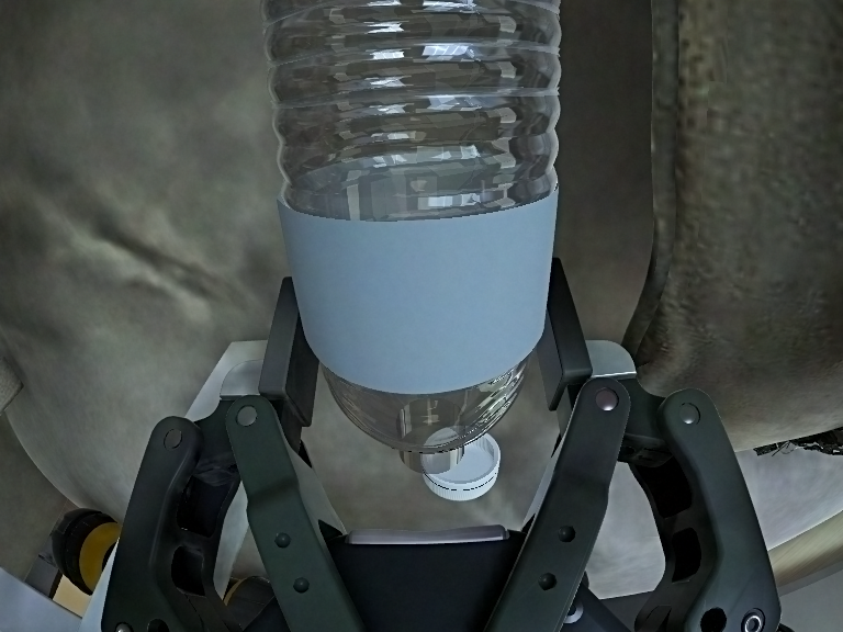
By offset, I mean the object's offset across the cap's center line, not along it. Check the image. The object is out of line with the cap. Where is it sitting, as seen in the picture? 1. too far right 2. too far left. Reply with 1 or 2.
2
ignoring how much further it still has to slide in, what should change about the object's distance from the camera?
make it closer
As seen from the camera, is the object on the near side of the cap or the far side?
far
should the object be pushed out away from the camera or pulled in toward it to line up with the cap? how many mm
pulled in toward the camera, 1.4 mm
